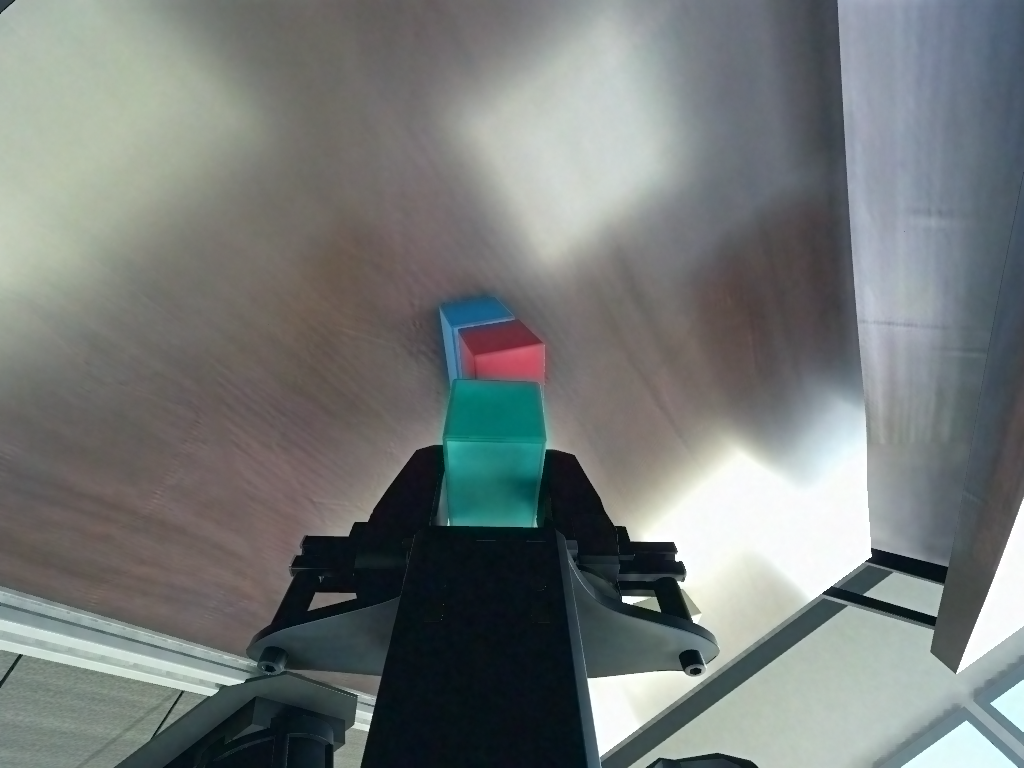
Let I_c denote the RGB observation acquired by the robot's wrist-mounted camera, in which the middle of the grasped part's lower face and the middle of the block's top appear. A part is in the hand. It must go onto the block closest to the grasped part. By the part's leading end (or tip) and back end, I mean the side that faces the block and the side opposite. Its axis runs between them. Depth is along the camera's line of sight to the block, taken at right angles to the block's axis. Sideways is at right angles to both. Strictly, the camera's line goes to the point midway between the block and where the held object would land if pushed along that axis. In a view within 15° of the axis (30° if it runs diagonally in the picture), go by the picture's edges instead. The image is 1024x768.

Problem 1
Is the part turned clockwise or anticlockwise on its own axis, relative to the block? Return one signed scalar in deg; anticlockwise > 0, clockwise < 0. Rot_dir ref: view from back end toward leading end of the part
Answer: -2

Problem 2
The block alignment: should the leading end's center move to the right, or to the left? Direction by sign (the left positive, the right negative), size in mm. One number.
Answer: -11.4

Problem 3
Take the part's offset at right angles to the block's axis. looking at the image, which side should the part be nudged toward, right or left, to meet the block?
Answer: right

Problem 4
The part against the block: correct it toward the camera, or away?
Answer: away

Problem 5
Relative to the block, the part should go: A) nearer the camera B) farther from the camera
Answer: B

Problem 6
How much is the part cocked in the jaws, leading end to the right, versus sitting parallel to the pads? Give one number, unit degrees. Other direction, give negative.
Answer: 0

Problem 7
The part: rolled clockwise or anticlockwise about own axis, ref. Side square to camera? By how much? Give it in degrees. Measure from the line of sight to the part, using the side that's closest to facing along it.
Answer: 0°

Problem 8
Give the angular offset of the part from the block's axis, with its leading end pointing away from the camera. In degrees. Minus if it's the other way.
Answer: -1

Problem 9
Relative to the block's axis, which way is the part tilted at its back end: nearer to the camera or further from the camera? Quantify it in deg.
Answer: 1° further

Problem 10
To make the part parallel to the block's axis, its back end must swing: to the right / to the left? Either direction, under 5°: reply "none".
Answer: Right

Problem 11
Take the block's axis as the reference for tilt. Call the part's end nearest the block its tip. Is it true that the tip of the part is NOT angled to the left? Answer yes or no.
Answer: yes
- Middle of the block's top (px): [513, 414]
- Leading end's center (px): [494, 440]
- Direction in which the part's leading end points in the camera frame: [-0.01, -0.63, 0.78]
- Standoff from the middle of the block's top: 14.6 mm
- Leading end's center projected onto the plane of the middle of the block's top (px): [483, 419]
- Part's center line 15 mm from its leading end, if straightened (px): [507, 466]
